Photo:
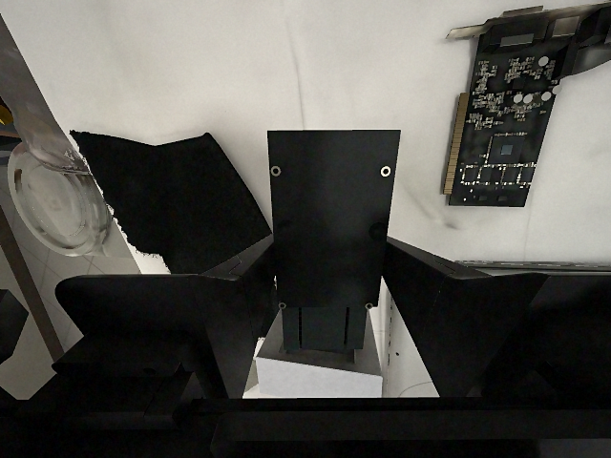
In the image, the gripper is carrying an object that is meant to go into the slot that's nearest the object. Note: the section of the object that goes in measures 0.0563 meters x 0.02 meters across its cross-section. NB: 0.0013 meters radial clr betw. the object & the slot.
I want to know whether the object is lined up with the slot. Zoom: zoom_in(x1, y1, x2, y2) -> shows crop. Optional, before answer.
zoom_in(170, 80, 510, 420)
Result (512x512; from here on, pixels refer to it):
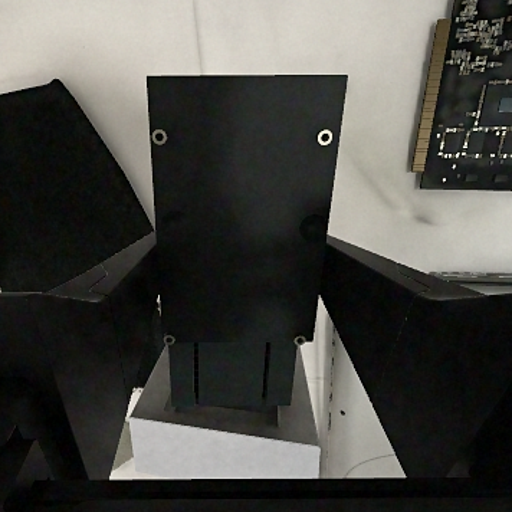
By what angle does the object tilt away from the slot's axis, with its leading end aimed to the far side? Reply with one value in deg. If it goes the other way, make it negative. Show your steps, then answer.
Leading end at [229, 388]
50 mm back along its center line: [231, 301]
If it were straight, that would be at [227, 298]
The difference has a component of 3.6 px to the near side
At about 1.08 px/mm, that's 3.6 / 1.08 = 3.3 mm
Its tail end leans asin(3.3 / 50) = 4° that way, so its leading end points to the far side
Answer: 4
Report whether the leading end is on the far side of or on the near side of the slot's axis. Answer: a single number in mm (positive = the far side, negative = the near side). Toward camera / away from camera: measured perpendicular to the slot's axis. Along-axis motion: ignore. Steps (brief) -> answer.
Leading end at [229, 388], slot at [222, 399]
Gap along the axis ≈ 12.5 mm
Pushed straight in, it lands at [229, 408]
Its miss has a component of 8.3 px to the near side
Scale that way ≈ 1.63 px/mm
Offset = 8.3 / 1.63 = 5.1 mm
Answer: -5.1
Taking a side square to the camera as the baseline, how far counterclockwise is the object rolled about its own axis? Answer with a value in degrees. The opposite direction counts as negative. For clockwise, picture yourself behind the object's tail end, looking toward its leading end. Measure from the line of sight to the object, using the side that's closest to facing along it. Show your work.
Across its leading end, its midline runs from [173, 388] to [284, 387]
Square to the camera, that would run from [174, 383] to [286, 392]
So it's rolled about 7° counterclockwise
Answer: 7
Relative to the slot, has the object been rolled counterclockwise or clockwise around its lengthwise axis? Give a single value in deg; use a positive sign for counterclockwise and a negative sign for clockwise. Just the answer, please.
12
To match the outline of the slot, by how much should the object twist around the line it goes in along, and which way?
Clockwise, 12°.
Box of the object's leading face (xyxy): [171, 371, 290, 406]
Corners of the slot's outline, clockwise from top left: [176, 377], [278, 389], [280, 427], [163, 410]
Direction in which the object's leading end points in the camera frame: [0.01, 0.95, 0.30]
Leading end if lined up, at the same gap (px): [222, 380]
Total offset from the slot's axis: 6.3 mm
